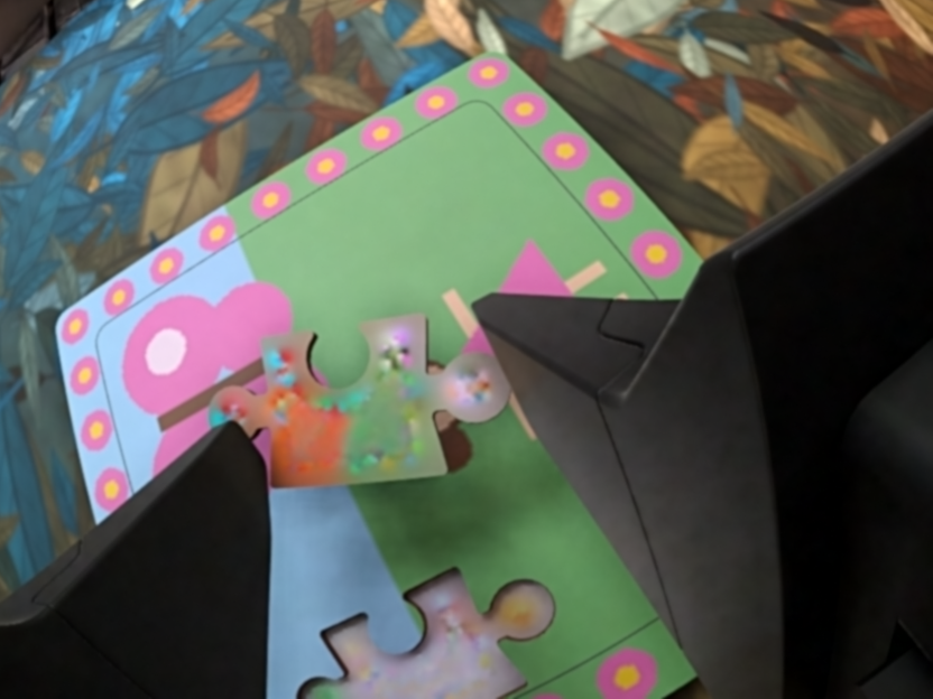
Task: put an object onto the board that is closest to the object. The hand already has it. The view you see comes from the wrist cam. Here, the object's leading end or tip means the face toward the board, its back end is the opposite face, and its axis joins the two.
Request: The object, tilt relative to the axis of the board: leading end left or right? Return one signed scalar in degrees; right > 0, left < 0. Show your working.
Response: Leading end at [352, 404]
10 mm back along its center line: [333, 398]
If it were straight, that would be at [332, 388]
The difference has a component of 1.2 px right
At about 6.19 px/mm, that's 1.2 / 6.19 = 0.2 mm
Its back end leans asin(0.2 / 10) = 1° that way, so its leading end points left
Answer: -1

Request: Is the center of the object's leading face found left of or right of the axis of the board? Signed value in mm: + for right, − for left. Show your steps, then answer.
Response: Leading end at [352, 404], board at [383, 424]
Gap along the axis ≈ 20.1 mm
Pushed straight on, it lands at [384, 428]
Its miss has a component of 0.6 px right
Scale that way ≈ 4.87 px/mm
Offset = 0.6 / 4.87 = 0.1 mm
Answer: 0.1

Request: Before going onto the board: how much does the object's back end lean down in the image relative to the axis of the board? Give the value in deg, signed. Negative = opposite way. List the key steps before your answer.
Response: Leading end at [352, 404]
10 mm back along its center line: [333, 398]
If it were straight, that would be at [332, 388]
The difference has a component of 10.3 px down in the image
At about 6.27 px/mm, that's 10.3 / 6.27 = 1.6 mm
Its back end leans asin(1.6 / 10) = 9° that way, so its leading end points up in the image
Answer: 9

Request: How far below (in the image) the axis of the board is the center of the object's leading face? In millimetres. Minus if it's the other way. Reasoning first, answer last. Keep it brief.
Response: Leading end at [352, 404], board at [383, 424]
Gap along the axis ≈ 20.1 mm
Pushed straight on, it lands at [384, 428]
Its miss has a component of 4.7 px down in the image
Scale that way ≈ 4.85 px/mm
Offset = 4.7 / 4.85 = 1.0 mm
Answer: 1.0
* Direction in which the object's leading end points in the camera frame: [0.28, 0.30, 0.91]
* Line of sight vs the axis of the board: 20°
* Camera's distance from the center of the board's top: 11.9 cm
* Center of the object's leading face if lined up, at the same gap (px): [351, 398]
